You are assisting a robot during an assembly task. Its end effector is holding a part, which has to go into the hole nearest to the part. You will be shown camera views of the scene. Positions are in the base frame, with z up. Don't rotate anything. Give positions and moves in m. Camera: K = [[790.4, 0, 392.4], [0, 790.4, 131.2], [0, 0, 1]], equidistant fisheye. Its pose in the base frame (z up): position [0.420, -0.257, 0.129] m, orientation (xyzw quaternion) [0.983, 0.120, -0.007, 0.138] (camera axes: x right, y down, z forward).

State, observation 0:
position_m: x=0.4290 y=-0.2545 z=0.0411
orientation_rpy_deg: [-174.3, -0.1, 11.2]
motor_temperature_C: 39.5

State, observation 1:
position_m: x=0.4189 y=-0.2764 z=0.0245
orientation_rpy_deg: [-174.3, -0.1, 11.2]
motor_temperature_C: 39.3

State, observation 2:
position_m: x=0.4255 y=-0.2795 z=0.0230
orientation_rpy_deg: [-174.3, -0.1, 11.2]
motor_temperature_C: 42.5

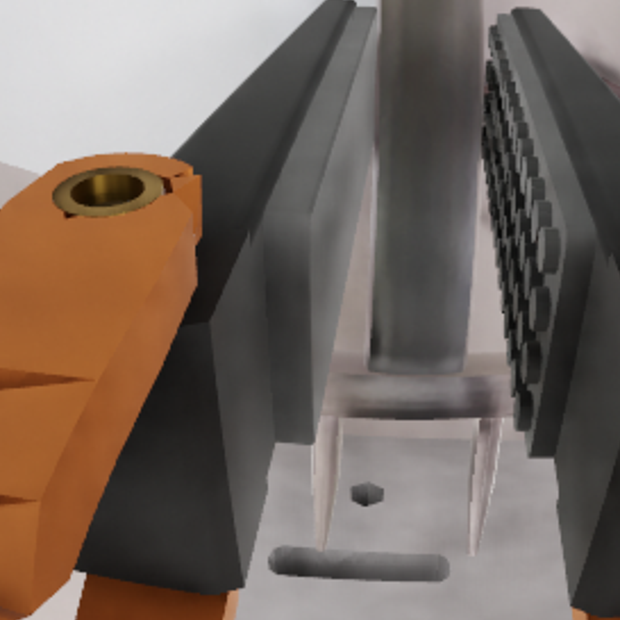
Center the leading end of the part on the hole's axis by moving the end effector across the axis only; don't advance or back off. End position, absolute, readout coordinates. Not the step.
x=0.4195 y=-0.2808 z=0.0226
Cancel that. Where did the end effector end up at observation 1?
x=0.4189 y=-0.2764 z=0.0245
